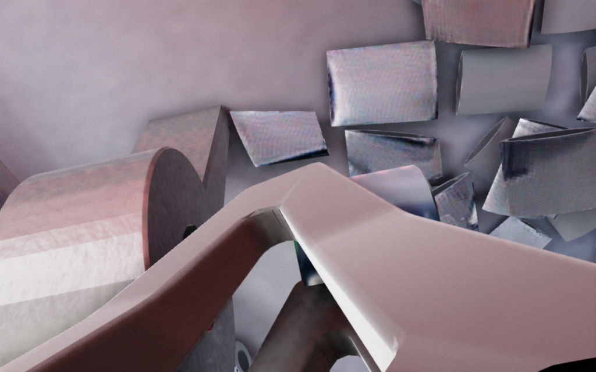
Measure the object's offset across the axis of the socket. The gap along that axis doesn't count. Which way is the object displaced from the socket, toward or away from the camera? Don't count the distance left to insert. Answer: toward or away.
toward

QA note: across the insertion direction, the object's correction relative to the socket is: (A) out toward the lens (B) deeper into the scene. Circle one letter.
B

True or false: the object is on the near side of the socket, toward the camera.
True

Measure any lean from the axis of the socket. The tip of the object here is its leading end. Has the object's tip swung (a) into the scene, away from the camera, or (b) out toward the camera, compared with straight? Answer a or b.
b

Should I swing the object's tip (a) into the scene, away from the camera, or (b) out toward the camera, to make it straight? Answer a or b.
a

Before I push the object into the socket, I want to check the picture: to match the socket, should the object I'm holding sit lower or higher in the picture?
lower
